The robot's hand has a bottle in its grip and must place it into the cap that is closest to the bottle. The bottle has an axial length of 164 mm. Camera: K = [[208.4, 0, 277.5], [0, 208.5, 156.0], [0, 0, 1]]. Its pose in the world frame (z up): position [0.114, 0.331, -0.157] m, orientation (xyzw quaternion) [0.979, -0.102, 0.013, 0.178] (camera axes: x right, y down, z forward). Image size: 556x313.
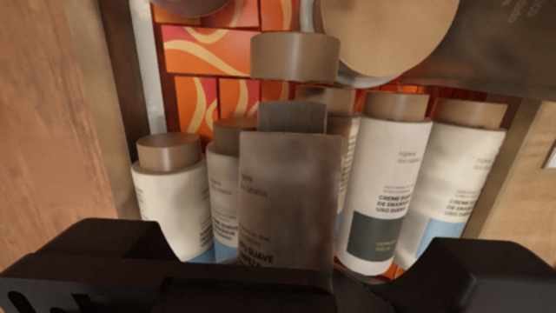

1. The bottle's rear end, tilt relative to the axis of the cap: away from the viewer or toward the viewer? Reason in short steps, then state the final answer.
If it were straight, the bottle would be seen about 96° from end-on
It's seen about 83° from end-on
Its rear end leans 96 - 83 = 13° toward the viewer, so its leading end points away from the viewer
Answer: Toward
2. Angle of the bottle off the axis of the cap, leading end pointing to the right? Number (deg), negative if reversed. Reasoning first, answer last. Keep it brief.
Leading end at x=292, y=105
50 mm back along its center line: x=288, y=190
If it were straight, that would be at x=287, y=184
The difference has a component of 1.5 px to the right
At about 1.6 px/mm, that's 1.5 / 1.6 = 0.9 mm
Its rear end leans asin(0.9 / 50) = 1° that way, so its leading end points to the left
Answer: -1
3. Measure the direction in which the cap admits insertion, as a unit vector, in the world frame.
[0.24, 0.97, -0.01]
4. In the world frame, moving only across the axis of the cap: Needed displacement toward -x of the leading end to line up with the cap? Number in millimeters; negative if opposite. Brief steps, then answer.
Move to the right ≈ -0.6 mm, along [0.96, -0.24, 0.13]
Move away from the viewer ≈ -2.9 mm, along [0.12, -0.04, -0.99]
x: -0.6 × 0.96 + -2.9 × 0.12 = -0.9 mm
Answer: +0.9
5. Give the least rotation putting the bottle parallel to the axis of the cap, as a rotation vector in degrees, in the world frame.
[12, -3, 1]
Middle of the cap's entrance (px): x=292, y=81
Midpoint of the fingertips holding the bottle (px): x=282, y=262
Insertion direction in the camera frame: [0.04, -0.94, -0.33]
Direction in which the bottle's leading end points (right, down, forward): [0.04, -0.99, -0.12]
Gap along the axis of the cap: 13.0 mm
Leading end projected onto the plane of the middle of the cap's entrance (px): x=293, y=81
